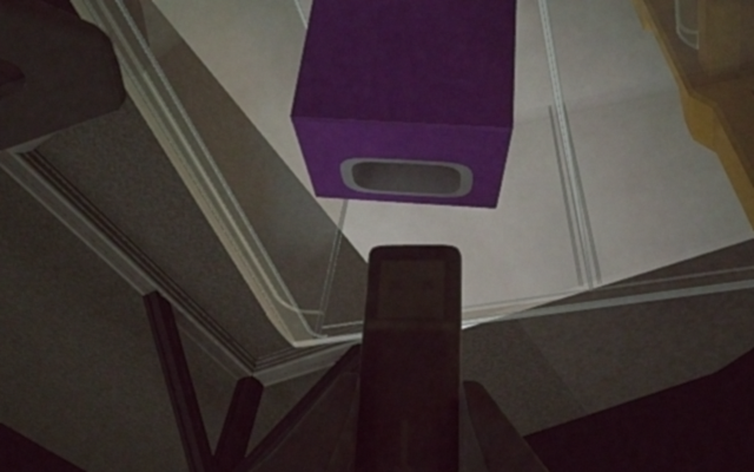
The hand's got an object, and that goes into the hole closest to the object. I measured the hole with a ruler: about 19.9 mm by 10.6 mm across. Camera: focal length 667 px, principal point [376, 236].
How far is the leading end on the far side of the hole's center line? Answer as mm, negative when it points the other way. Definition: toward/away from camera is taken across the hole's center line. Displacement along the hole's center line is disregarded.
15
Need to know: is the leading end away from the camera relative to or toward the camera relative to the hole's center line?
Away
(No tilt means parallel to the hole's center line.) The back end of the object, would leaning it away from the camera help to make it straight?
Yes
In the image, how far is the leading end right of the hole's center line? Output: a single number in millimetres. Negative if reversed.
3
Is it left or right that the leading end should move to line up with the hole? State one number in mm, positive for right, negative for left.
-3
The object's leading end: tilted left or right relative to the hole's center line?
Left
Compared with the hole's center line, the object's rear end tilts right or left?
Right
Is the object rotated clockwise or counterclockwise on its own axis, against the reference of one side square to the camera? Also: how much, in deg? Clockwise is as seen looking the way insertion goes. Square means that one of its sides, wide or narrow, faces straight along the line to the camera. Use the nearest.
Counterclockwise, 5.5°
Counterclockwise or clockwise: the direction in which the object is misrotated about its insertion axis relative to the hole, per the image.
counterclockwise
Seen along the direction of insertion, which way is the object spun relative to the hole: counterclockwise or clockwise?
It's spun counterclockwise.
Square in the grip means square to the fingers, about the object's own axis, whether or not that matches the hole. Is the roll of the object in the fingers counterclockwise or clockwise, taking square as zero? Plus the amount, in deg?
Counterclockwise, 6.0°
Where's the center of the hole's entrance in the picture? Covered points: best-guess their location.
[406, 178]
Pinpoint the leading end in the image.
[415, 252]
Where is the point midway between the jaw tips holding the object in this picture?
[408, 404]
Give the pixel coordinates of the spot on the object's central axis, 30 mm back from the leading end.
[408, 403]
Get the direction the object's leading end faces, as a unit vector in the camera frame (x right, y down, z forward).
[0.07, -0.88, 0.47]
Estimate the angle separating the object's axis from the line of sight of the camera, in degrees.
62.9°
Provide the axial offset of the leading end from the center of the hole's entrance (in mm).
8 mm
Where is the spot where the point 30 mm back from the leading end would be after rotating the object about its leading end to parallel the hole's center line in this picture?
[401, 405]
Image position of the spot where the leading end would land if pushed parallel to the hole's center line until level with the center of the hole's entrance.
[418, 216]
